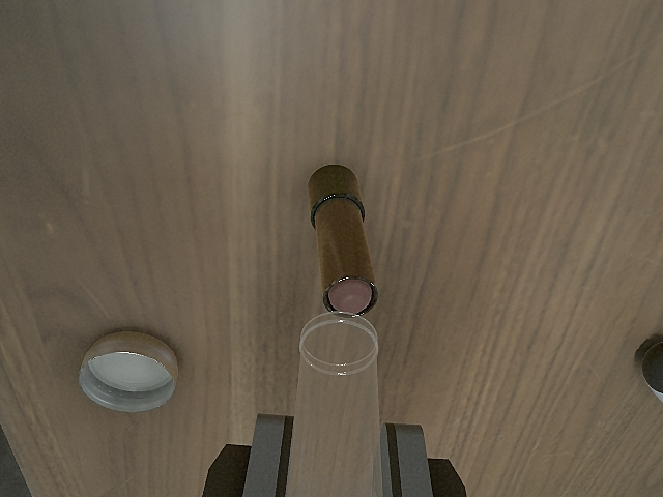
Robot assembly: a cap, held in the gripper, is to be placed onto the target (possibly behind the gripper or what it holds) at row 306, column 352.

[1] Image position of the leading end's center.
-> (339, 338)
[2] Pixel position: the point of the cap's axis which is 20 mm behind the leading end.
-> (337, 409)
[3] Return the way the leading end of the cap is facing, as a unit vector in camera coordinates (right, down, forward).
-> [0.03, -0.59, 0.80]
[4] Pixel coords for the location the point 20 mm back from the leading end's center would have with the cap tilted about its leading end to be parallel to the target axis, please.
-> (347, 410)
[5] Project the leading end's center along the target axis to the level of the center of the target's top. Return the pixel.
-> (333, 295)
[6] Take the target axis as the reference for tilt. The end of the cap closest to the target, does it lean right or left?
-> It leans right.
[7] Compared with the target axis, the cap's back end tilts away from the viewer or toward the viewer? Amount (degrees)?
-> 1° toward
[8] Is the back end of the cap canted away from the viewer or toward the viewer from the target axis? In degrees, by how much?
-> 1° toward
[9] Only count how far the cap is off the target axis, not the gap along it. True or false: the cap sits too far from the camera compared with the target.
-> False
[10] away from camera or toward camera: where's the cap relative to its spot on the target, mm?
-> toward camera, 4.8 mm
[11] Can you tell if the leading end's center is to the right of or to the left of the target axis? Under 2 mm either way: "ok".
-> Left
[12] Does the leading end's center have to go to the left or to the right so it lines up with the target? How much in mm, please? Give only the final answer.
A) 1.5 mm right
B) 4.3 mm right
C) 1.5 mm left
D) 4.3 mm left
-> B
